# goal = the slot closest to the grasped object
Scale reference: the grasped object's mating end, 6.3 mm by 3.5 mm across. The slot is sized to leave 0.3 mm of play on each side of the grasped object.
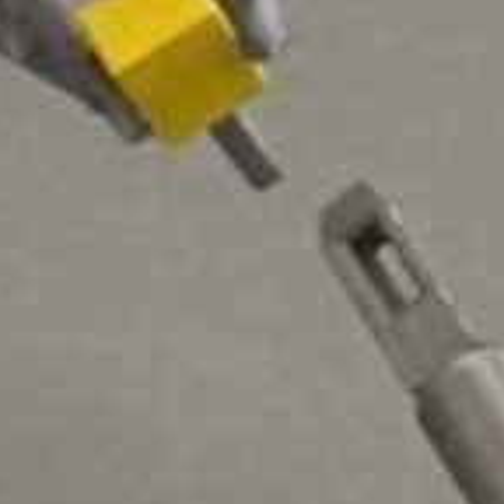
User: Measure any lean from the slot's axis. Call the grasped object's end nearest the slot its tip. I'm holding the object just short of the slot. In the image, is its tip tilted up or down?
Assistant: Down

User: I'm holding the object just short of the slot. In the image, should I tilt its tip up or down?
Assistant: Up

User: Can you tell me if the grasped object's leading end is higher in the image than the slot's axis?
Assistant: Yes

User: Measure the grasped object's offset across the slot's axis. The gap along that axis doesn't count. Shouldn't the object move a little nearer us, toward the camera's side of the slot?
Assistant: Yes

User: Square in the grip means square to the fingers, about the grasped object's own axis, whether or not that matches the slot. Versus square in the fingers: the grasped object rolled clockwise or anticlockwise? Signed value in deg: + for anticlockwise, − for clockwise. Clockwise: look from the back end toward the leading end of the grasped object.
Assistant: -1

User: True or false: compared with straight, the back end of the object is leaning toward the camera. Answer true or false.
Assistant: true

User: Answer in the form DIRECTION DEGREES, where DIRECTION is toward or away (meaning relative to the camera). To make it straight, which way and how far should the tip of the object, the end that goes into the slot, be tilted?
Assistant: toward 9

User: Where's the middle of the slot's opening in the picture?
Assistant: (379, 266)

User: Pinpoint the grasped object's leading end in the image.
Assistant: (263, 171)

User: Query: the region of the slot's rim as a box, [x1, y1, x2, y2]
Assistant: [338, 214, 420, 319]

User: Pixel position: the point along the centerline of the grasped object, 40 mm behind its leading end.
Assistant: (165, 40)

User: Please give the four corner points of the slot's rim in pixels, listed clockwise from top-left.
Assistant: (338, 241), (372, 214), (420, 292), (386, 319)

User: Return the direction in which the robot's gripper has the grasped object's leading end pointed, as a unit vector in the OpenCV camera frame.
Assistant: [0.20, 0.31, 0.93]

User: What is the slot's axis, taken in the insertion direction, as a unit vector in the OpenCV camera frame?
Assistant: [0.42, 0.14, 0.90]

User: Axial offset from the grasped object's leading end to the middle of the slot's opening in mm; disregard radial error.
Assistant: 16.1 mm

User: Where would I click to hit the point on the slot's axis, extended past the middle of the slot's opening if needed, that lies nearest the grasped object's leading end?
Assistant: (310, 244)

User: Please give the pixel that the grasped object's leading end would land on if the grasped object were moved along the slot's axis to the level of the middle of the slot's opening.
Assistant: (332, 195)
